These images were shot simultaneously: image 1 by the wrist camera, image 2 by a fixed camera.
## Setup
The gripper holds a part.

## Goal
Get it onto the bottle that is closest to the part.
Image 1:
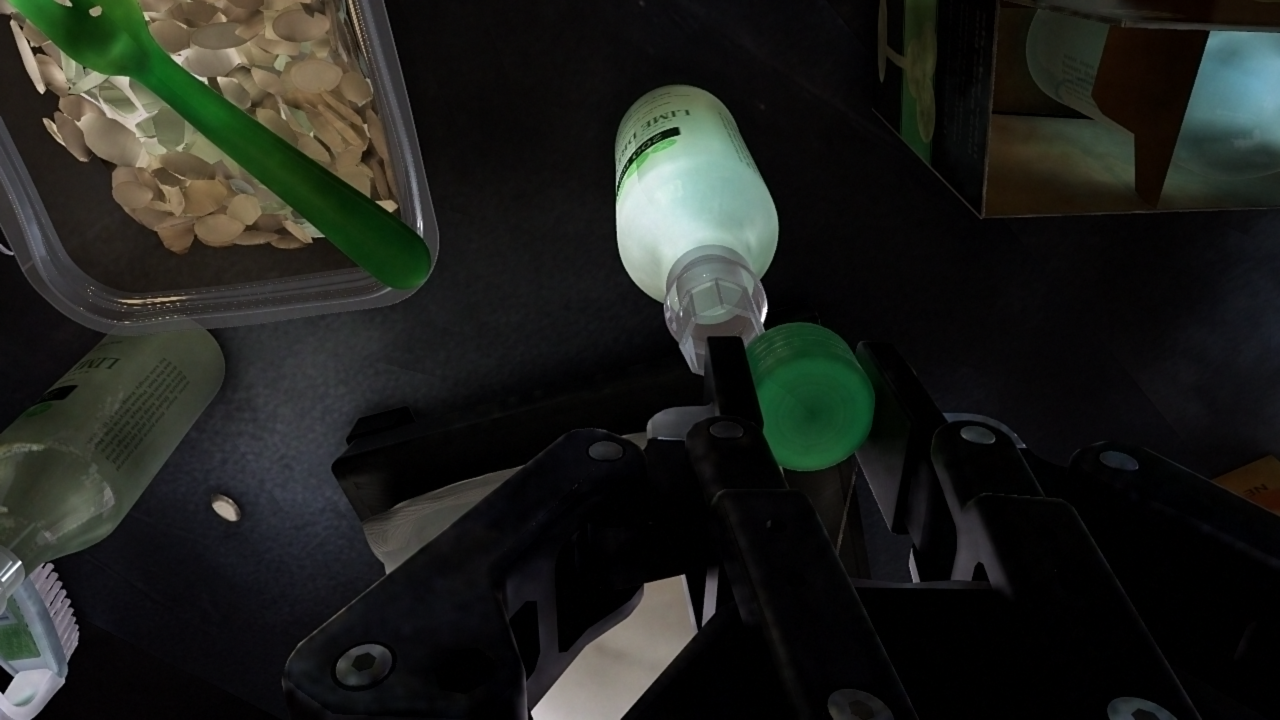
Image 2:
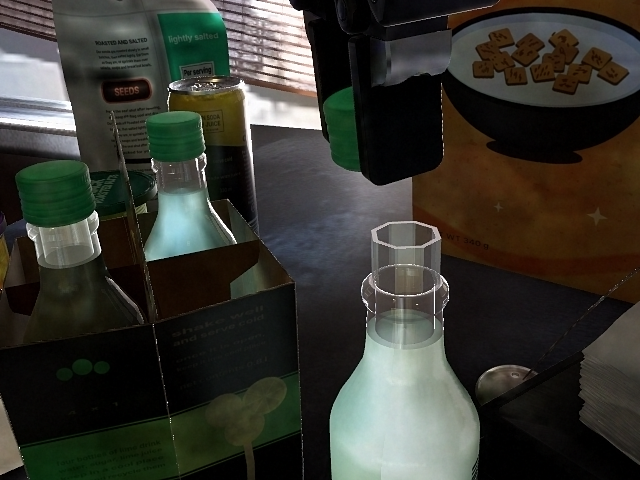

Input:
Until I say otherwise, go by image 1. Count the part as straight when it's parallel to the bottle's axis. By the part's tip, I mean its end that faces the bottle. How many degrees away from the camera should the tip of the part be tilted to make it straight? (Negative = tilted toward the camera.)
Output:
-10°
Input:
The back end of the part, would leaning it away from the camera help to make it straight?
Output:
Yes
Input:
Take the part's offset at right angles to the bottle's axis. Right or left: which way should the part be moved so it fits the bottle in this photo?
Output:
left
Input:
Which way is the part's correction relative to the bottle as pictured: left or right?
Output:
Left
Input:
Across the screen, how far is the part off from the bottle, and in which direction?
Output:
12.2 mm to the right
